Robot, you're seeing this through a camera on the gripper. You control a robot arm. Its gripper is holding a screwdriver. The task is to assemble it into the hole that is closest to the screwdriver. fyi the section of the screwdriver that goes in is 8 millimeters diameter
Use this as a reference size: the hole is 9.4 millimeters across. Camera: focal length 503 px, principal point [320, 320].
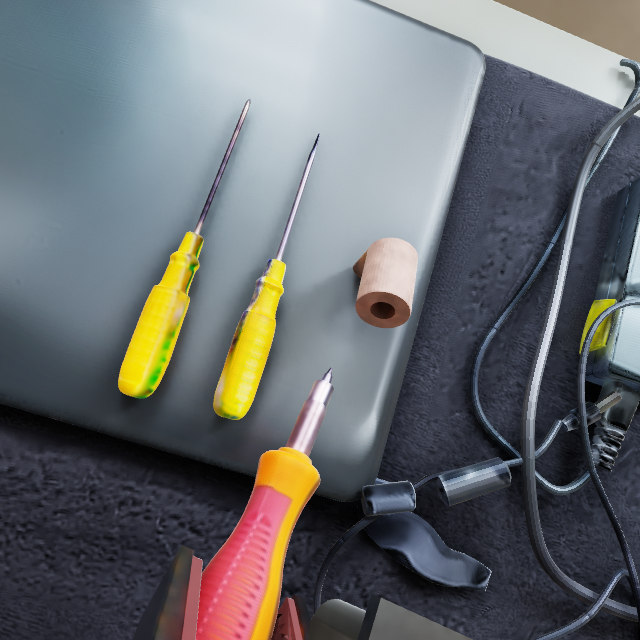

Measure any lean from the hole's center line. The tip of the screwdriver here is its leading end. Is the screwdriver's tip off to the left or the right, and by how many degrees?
The right, 7.3°
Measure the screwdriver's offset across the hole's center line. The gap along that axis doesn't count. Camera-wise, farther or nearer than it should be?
Farther
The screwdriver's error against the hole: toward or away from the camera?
Away
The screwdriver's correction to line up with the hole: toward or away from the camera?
Toward
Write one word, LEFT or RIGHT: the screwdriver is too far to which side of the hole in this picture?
LEFT
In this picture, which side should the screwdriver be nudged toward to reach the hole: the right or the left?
It should be nudged toward the right.
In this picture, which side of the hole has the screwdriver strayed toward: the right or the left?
It has strayed toward the left.
